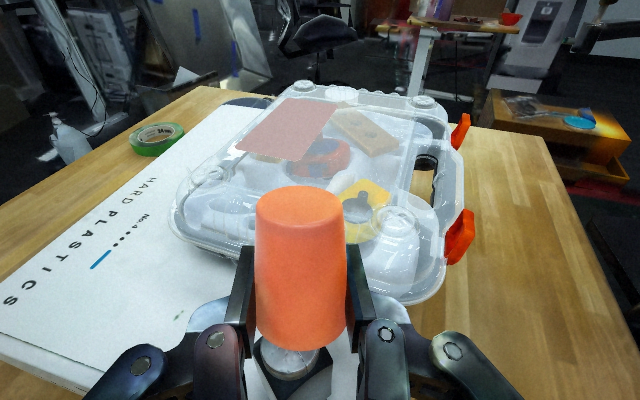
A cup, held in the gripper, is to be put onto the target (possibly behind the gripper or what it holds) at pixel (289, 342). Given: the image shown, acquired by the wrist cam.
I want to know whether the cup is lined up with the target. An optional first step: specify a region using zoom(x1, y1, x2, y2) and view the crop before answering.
zoom(150, 120, 430, 400)
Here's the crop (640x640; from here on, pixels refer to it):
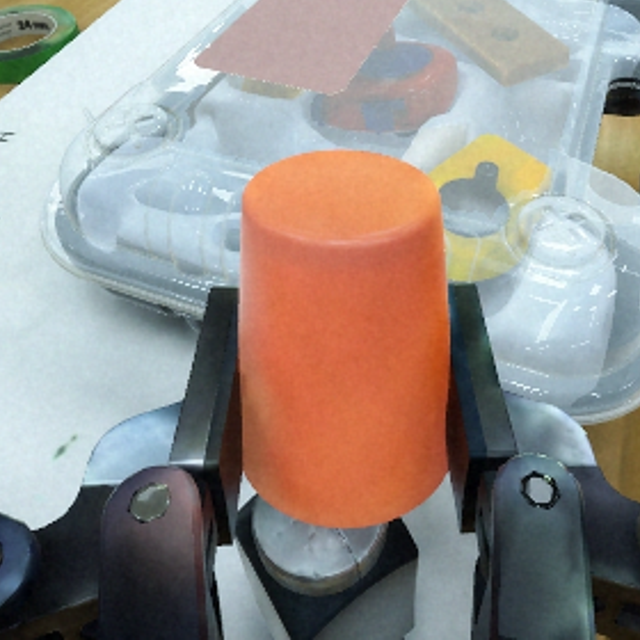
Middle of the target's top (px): (318, 508)
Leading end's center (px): (346, 432)
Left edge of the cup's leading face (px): (235, 445)
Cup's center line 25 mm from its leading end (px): (344, 327)
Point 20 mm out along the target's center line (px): (312, 467)
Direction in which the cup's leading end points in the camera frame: [-0.01, 0.88, 0.47]
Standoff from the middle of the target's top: 36.9 mm
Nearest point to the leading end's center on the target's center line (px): (306, 425)
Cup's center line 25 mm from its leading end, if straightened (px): (341, 355)
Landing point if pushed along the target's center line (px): (352, 513)
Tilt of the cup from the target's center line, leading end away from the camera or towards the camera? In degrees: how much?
14° towards
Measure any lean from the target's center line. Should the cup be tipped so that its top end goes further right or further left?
left
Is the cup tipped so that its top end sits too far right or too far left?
right
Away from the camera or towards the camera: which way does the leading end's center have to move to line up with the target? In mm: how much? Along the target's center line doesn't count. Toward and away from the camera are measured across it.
2.5 mm away
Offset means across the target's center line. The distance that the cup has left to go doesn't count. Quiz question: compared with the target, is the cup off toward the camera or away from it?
Toward it
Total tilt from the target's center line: 14°
